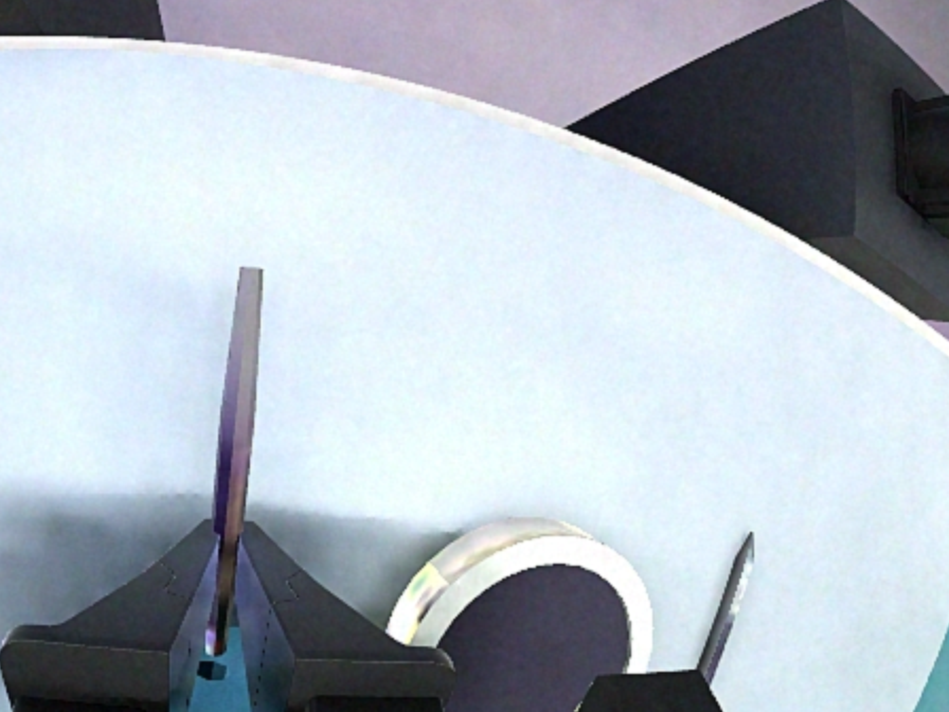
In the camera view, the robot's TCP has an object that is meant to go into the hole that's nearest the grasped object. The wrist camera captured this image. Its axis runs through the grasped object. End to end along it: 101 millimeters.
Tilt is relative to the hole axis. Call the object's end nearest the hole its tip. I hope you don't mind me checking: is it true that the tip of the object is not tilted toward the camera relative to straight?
Yes
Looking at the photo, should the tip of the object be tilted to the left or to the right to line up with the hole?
To the left.
